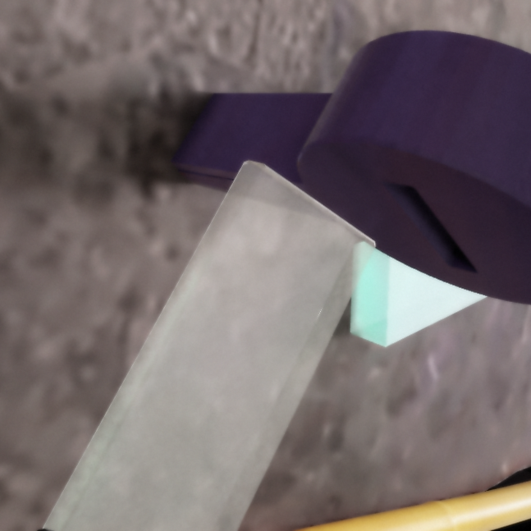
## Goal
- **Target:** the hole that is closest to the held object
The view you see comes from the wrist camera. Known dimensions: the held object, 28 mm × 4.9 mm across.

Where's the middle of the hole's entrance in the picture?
x=432, y=230

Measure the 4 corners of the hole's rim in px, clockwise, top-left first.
x=380, y=181, x=413, y=186, x=479, y=273, x=448, y=265

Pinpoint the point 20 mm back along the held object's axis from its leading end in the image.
x=255, y=318

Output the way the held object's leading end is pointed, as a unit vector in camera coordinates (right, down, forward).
[0.47, -0.86, 0.21]

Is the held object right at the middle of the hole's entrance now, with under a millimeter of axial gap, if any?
no

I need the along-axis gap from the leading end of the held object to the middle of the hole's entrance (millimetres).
8 mm

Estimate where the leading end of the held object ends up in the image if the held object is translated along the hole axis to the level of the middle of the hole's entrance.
x=336, y=162

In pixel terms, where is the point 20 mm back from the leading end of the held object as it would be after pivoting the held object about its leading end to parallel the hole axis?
x=255, y=317

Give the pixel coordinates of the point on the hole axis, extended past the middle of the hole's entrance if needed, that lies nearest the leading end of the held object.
x=415, y=270

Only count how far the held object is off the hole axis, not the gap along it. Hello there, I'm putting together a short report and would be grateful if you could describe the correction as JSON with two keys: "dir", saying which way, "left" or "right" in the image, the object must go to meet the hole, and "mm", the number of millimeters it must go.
{"dir": "right", "mm": 19}

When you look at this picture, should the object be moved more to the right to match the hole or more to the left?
right

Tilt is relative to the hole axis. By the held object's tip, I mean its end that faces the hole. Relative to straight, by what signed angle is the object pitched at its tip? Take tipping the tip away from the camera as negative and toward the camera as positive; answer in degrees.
+9°

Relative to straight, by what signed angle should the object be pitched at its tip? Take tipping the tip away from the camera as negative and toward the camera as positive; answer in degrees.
-9°

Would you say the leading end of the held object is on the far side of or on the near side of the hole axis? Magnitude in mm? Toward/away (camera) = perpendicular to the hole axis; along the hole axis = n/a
near side, 9 mm

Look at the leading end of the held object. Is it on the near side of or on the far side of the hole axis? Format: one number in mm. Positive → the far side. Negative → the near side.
-9

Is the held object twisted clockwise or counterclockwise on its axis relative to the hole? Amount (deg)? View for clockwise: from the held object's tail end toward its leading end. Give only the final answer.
counterclockwise, 9°

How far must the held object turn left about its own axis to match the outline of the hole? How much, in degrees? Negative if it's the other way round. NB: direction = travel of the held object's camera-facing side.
-9

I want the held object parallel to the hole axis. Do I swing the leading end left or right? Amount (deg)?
left, 1°

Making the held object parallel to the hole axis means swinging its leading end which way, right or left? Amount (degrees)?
left, 1°
